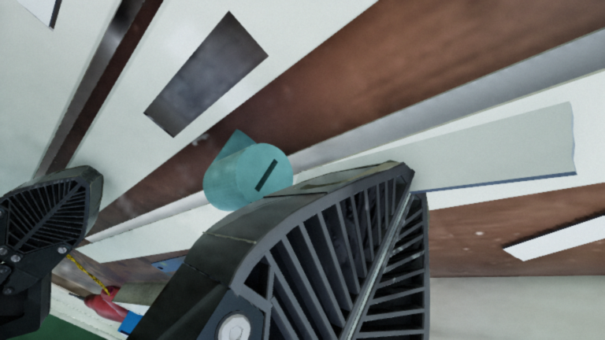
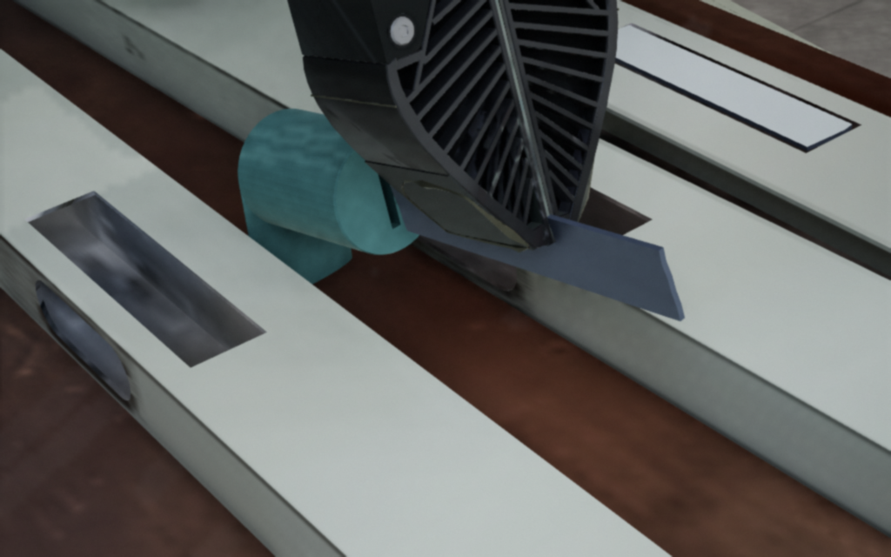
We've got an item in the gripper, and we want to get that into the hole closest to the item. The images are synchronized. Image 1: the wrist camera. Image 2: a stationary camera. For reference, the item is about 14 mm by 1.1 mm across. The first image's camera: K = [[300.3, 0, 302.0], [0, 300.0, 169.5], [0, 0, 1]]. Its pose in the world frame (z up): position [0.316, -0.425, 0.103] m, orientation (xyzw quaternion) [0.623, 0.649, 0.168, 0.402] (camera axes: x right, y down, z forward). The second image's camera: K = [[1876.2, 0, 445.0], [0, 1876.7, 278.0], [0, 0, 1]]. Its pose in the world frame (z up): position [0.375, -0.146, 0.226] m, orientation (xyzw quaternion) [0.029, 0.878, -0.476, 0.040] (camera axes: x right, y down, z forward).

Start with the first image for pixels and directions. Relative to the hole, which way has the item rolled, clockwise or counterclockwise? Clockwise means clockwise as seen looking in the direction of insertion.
Counterclockwise

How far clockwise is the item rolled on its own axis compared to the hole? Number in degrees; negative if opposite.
-8

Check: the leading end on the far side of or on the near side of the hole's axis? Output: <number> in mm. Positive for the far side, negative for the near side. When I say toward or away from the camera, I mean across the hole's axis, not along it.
2

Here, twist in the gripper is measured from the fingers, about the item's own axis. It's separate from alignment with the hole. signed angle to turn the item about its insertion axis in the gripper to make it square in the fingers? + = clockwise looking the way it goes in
+9°

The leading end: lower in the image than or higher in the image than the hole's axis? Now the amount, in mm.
Lower, 8 mm

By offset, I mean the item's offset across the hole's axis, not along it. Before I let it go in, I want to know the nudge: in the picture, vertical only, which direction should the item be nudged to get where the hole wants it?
Up

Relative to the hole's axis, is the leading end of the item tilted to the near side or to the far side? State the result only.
Near side

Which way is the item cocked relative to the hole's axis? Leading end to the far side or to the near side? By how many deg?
Near side, 2°

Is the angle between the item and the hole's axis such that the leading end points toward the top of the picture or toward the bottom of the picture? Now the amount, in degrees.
Down, 1°
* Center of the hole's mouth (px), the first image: (266, 174)
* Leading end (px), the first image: (293, 190)
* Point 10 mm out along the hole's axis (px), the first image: (280, 171)
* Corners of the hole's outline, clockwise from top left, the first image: (274, 158), (278, 162), (258, 192), (254, 188)
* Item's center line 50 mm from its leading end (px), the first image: (424, 164)
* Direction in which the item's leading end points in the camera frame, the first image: [-0.61, 0.17, 0.78]
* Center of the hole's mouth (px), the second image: (387, 193)
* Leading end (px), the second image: (397, 198)
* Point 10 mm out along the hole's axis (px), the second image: (417, 200)
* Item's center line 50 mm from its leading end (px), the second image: (568, 252)
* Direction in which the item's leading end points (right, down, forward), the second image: [-0.61, -0.22, 0.76]
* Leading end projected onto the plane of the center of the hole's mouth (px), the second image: (357, 188)
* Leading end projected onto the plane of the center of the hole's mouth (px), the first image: (274, 193)

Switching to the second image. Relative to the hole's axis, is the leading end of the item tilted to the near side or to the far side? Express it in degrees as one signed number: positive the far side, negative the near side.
-1

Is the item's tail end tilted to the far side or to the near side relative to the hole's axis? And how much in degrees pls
Far side, 1°
